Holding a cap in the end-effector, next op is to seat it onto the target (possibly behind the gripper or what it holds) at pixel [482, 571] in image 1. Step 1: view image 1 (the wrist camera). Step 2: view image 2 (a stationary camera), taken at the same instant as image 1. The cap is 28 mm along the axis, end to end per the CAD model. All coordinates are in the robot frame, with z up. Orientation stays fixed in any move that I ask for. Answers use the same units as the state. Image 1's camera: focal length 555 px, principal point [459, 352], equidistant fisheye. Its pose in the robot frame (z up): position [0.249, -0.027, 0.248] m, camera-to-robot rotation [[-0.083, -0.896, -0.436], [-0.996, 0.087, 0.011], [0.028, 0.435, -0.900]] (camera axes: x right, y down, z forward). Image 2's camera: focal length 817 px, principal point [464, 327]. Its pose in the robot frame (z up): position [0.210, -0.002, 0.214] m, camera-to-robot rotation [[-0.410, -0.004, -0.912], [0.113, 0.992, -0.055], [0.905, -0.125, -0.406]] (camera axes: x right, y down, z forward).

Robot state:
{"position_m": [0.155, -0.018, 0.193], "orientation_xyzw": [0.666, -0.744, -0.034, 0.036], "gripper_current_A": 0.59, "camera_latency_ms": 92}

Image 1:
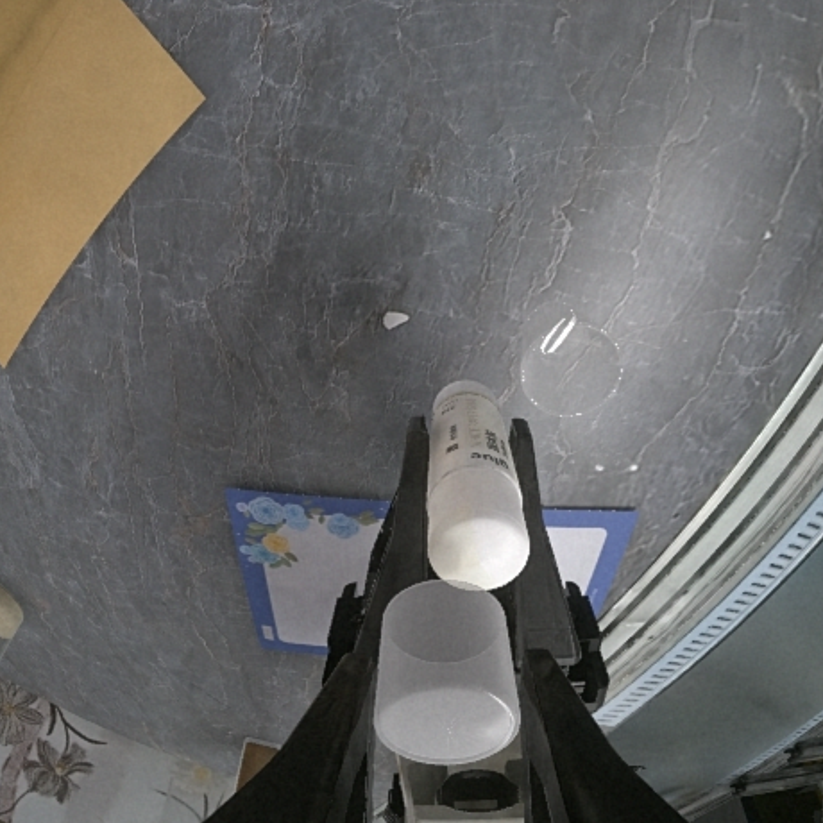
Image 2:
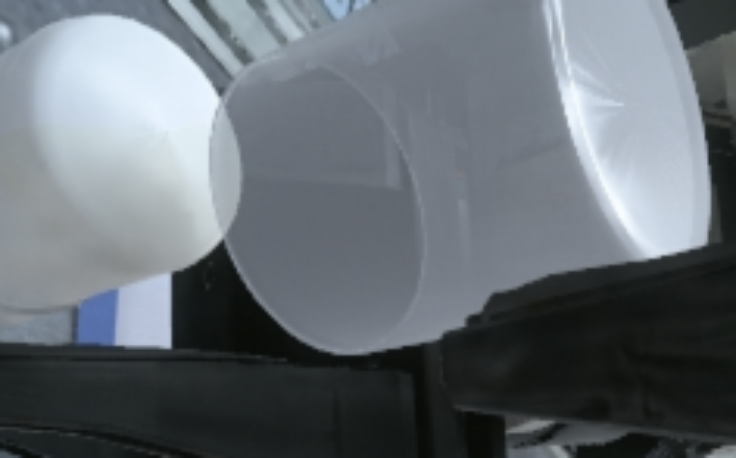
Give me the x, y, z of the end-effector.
[0.155, -0.018, 0.193]
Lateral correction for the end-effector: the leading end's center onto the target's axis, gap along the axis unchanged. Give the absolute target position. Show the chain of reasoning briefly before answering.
Now at [0.155, -0.018, 0.193]
Move by [0.001, -0.009, 0.000]
x: 0.155 + 0.001 = 0.156
y: -0.018 - 0.009 = -0.027
z: 0.193 + 0.000 = 0.193
So: [0.156, -0.027, 0.193]
